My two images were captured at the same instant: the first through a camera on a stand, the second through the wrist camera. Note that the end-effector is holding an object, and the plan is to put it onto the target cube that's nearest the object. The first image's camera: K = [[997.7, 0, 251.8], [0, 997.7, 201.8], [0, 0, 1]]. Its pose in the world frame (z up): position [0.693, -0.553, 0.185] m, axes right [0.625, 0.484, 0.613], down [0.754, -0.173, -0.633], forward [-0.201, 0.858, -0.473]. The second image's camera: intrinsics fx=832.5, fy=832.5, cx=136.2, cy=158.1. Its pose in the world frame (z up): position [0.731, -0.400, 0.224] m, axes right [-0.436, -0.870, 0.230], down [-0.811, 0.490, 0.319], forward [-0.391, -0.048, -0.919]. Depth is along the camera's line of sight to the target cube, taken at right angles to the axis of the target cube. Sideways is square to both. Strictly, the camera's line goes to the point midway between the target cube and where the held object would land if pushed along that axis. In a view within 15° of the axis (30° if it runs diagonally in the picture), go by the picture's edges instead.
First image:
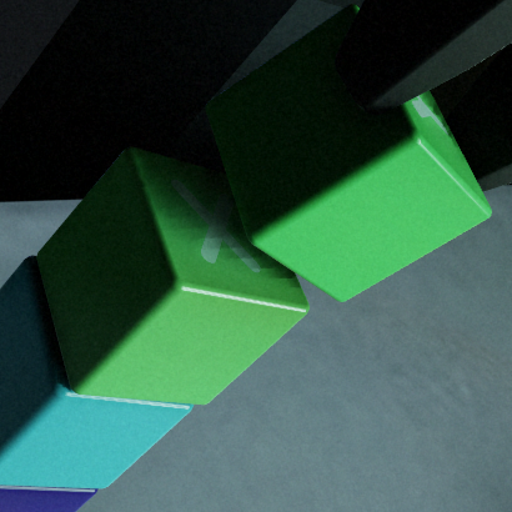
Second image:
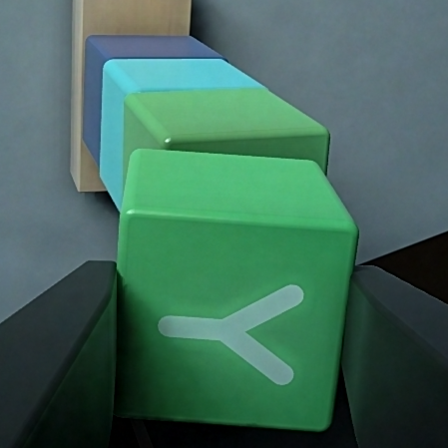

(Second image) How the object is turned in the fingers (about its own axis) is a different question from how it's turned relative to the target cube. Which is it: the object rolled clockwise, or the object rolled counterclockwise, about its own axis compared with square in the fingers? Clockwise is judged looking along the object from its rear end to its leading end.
Clockwise

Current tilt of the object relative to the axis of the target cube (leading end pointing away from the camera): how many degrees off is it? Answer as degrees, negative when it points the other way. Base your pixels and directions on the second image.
13

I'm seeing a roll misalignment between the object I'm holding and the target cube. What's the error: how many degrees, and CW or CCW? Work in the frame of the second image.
3° CW

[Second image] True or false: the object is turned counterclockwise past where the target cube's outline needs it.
False

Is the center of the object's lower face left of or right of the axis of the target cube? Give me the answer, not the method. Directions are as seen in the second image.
Left

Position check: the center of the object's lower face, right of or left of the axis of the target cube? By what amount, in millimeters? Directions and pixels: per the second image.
6.1 mm left

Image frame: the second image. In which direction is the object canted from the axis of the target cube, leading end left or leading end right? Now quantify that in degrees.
10 degrees right

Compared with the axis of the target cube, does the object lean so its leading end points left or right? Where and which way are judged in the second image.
Right
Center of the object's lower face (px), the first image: (272, 205)
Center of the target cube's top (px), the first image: (221, 226)
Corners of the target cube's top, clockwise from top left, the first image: (124, 140), (256, 179), (316, 311), (177, 286)
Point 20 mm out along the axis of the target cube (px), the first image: (300, 144)
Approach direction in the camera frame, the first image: [-0.61, 0.63, 0.47]
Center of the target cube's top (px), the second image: (245, 216)
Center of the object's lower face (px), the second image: (216, 241)
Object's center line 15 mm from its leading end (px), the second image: (222, 279)
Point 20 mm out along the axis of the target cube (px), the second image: (293, 269)
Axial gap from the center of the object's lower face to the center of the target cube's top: 6.0 mm
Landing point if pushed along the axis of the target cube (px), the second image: (205, 226)
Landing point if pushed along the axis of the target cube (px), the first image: (249, 228)
